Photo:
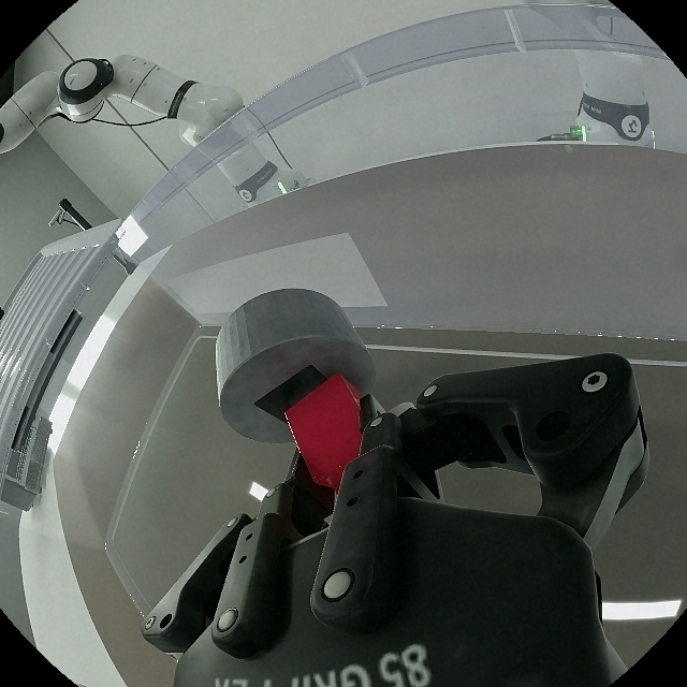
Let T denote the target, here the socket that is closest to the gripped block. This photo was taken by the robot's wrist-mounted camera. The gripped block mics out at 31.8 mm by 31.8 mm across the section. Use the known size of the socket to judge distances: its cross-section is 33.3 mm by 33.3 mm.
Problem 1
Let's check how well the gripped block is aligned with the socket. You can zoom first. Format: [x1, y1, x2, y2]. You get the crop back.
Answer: [190, 300, 430, 540]
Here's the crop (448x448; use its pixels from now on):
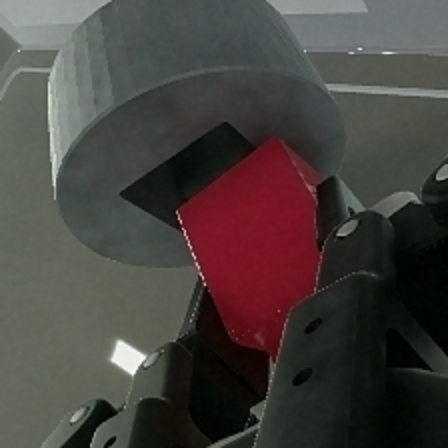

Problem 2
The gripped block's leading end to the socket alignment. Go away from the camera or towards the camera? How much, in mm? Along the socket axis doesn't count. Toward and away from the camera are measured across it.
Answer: Towards, 6.0 mm

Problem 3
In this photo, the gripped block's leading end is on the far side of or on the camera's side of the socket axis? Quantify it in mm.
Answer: Far side, 6.0 mm

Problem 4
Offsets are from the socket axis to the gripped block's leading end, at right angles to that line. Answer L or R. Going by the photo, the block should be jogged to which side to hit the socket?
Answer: L

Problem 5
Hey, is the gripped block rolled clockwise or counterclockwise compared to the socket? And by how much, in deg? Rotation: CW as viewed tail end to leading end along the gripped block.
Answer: Counterclockwise, 1.5 degrees

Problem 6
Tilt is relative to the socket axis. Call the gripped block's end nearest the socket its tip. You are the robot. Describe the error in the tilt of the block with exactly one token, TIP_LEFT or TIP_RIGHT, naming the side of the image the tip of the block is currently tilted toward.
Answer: TIP_LEFT

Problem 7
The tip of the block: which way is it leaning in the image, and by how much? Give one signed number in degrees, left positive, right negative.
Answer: 3.9°

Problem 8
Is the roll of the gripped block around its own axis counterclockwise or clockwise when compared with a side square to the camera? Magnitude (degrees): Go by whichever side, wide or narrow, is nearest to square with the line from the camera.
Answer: Counterclockwise, 17.4 degrees

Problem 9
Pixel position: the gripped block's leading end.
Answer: [256, 197]

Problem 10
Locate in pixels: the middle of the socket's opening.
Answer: [208, 187]

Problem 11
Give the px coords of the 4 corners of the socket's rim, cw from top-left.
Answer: [116, 194], [225, 120], [291, 179], [194, 239]

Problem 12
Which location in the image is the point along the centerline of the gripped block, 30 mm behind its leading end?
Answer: [305, 291]

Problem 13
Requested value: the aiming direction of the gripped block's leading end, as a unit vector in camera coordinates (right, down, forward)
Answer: [-0.40, -0.61, 0.68]

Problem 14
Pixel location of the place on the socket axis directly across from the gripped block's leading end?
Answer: [212, 199]

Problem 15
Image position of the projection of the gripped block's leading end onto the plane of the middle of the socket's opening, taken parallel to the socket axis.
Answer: [252, 185]
